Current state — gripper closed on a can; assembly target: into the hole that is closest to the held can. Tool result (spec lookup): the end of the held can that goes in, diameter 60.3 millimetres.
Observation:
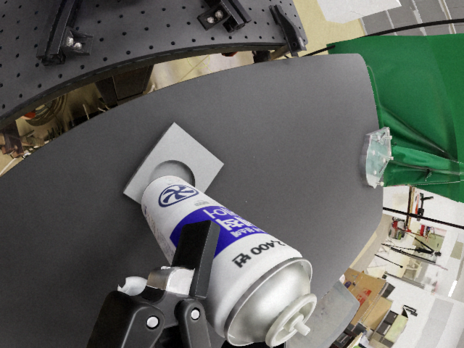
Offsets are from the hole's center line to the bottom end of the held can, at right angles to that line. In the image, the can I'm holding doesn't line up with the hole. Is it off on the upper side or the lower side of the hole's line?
lower
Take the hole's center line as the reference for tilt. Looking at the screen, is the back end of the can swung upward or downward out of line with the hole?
downward
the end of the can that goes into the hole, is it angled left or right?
left
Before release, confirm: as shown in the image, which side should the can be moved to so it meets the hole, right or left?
Right
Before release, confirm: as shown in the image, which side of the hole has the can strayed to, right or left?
Left
